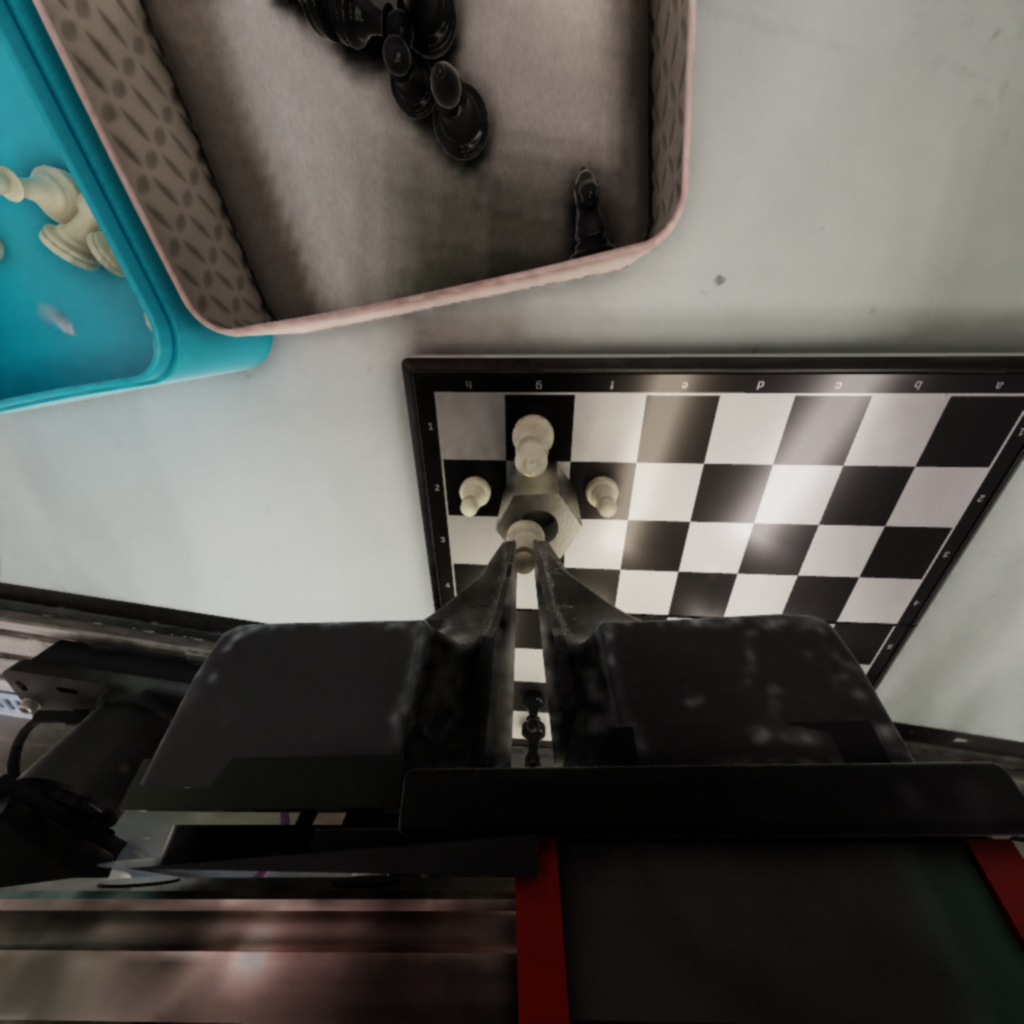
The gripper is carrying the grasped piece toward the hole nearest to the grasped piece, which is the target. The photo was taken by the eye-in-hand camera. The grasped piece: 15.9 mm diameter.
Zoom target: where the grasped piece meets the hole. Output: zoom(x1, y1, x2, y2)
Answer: zoom(470, 480, 580, 590)
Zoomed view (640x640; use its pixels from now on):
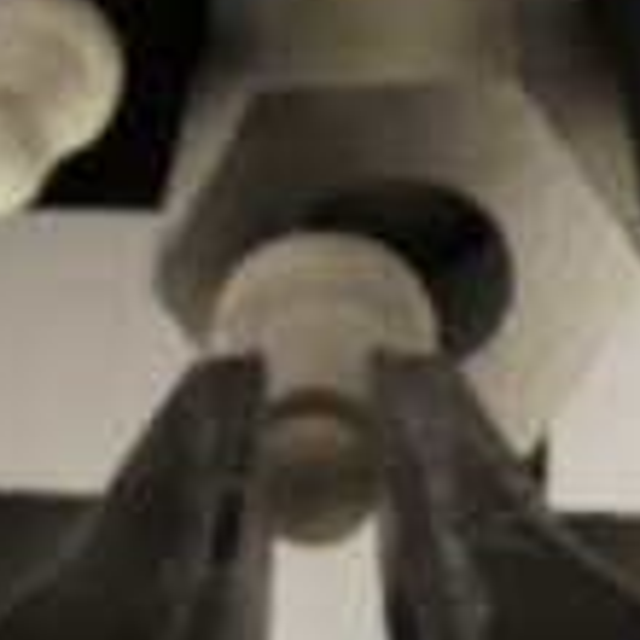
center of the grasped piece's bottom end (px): [324, 326]
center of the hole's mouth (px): [397, 279]
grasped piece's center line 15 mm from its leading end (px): [316, 438]
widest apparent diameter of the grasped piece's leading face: 220 px
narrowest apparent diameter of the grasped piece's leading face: 190 px
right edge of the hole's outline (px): [514, 285]
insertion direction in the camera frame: [0.07, -0.46, 0.89]
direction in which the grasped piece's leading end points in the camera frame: [0.07, -0.44, 0.90]
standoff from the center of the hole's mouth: 2.7 mm
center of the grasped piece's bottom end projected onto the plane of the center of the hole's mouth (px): [325, 307]
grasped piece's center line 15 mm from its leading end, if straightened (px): [315, 442]
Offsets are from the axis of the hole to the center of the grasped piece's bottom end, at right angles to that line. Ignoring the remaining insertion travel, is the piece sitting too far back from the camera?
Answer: Yes.
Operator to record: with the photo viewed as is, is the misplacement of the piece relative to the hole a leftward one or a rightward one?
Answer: Leftward
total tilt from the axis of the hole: 1 degree
